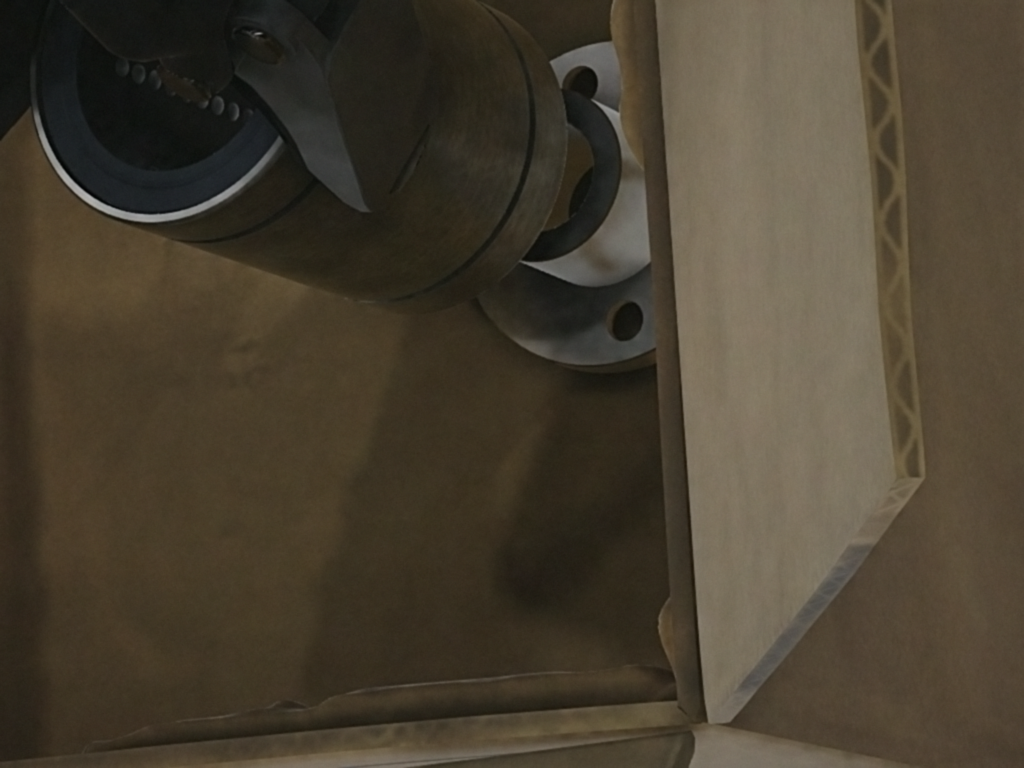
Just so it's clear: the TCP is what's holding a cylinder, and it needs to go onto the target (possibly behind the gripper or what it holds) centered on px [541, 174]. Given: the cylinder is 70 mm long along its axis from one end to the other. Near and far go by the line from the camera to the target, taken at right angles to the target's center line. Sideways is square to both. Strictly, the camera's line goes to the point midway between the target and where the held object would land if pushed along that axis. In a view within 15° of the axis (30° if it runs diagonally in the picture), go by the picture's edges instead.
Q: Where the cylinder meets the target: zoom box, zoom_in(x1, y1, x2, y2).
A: zoom_in(290, 0, 740, 450)
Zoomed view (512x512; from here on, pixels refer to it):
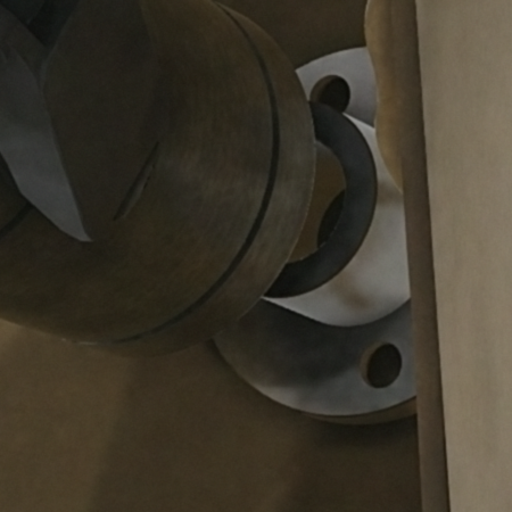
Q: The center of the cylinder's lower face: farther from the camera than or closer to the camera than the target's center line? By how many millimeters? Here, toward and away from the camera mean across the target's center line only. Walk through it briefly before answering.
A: Leading end at (157, 178), target at (286, 198)
Gap along the axis ≈ 10.2 mm
Pushed straight on, it lands at (194, 194)
Its miss has a component of 85.4 px farther from the camera
Scale that way ≈ 5.95 px/mm
Offset = 85.4 / 5.95 = 14.4 mm
Answer: farther, 14.4 mm
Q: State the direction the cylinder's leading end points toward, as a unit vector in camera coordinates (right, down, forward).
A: [0.50, 0.16, 0.85]
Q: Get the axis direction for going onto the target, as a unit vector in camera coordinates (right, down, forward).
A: [0.50, 0.17, 0.85]
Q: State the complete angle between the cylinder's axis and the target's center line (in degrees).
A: 1°
